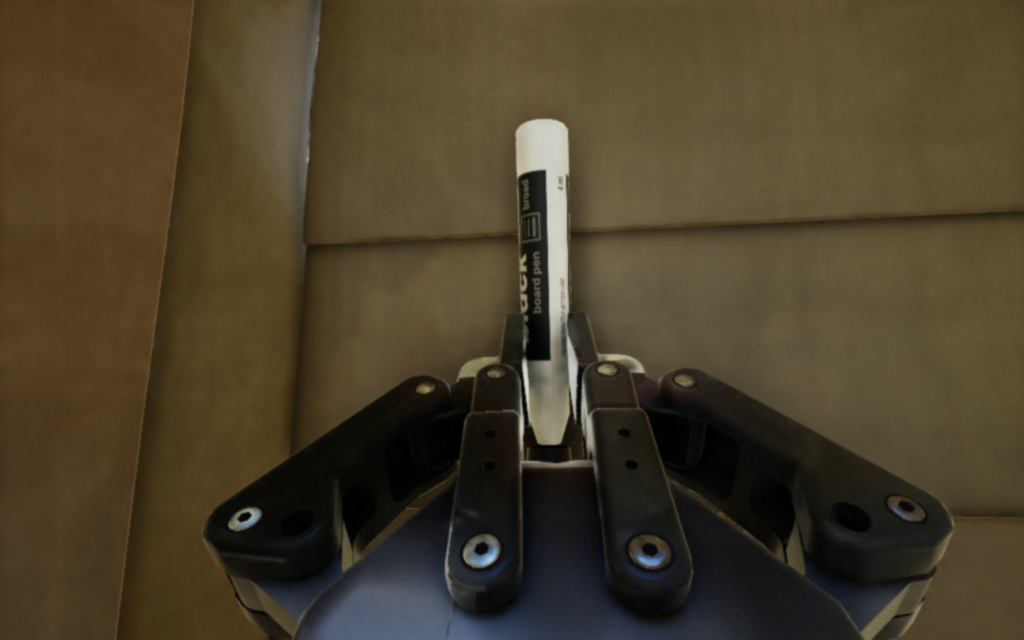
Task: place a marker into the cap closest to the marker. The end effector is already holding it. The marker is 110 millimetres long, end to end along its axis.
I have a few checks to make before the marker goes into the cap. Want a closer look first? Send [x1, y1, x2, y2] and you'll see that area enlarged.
[440, 290, 610, 460]
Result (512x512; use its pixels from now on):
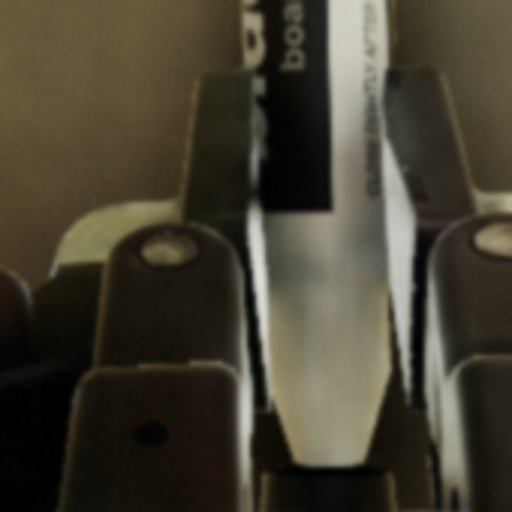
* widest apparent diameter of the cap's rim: 123 px
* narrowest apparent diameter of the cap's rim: 11 px
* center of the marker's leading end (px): (329, 459)
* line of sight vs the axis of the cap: 85°
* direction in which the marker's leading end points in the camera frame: [0.02, 1.00, -0.05]
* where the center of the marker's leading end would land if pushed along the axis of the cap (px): (329, 476)
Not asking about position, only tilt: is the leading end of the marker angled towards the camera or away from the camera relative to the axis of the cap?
away
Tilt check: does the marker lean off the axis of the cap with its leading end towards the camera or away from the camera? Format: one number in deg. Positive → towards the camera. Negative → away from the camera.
-8
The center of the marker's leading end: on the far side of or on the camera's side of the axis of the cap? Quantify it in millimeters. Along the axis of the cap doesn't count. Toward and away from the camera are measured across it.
Can't tell exactly from this view: somewhere between 17.0 mm to the camera's side and 0.0 mm. I'd look again from closer, or from another side.
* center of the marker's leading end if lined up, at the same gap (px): (327, 458)
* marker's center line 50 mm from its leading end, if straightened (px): (321, 33)
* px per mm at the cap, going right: 8.6
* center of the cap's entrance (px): (327, 474)
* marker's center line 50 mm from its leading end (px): (318, 24)
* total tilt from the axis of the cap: 8°
